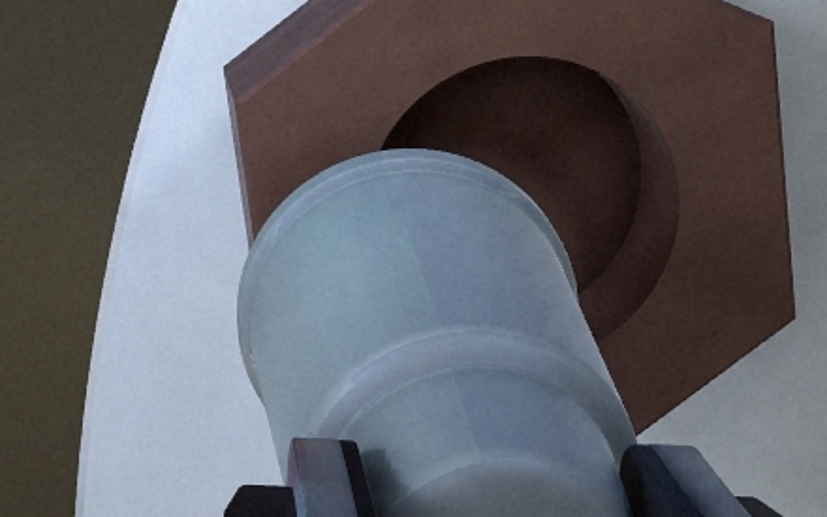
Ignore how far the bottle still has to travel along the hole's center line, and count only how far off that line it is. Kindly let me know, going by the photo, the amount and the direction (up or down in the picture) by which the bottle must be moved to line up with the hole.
Up, 6.6 mm

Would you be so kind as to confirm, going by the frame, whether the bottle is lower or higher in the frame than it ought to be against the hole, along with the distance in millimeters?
Lower, 6.6 mm

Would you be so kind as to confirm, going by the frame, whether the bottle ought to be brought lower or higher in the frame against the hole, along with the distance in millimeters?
Higher, 6.6 mm

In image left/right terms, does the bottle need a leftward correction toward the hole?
No

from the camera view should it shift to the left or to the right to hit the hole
to the right

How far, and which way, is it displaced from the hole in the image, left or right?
21.9 mm left

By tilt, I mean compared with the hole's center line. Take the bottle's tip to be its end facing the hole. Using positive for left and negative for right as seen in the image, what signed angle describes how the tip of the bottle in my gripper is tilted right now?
-2.0°

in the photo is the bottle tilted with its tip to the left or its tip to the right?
right

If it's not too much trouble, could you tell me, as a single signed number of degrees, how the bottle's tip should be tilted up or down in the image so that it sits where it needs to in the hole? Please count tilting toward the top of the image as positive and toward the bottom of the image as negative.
-3.6°
